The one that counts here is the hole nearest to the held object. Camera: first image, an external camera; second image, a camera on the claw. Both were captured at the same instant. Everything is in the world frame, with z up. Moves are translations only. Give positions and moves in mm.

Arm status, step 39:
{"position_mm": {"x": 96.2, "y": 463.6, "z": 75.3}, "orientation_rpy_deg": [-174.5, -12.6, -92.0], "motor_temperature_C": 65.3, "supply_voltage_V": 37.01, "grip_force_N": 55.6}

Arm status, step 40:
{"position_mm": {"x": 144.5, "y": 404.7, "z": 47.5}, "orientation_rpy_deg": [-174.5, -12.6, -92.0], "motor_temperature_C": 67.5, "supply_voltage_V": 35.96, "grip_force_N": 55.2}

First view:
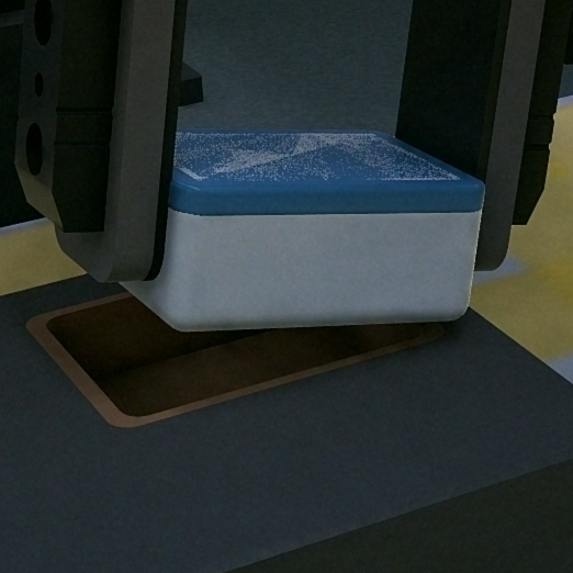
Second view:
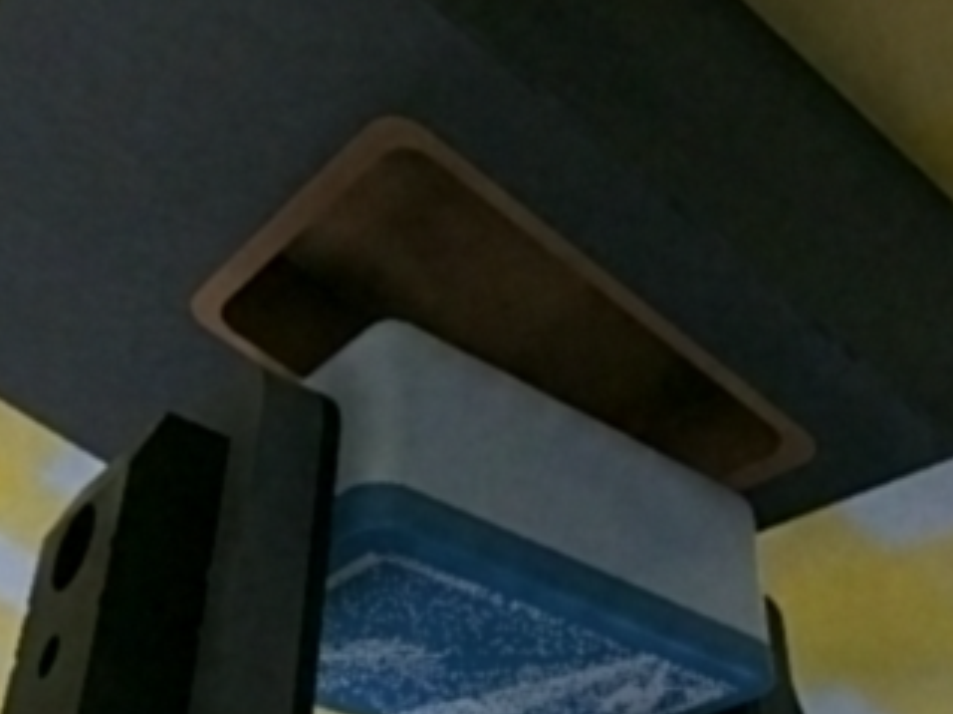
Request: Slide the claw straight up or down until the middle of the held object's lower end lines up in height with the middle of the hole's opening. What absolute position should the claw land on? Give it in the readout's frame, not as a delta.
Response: {"x": 144.5, "y": 404.7, "z": 41.4}
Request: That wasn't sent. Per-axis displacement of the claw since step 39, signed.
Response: {"x": 48.3, "y": -58.9, "z": -27.8}
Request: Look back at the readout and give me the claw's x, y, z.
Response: {"x": 144.5, "y": 404.7, "z": 47.5}
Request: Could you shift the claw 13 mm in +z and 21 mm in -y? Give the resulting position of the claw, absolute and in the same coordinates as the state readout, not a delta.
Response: {"x": 144.5, "y": 383.7, "z": 60.5}
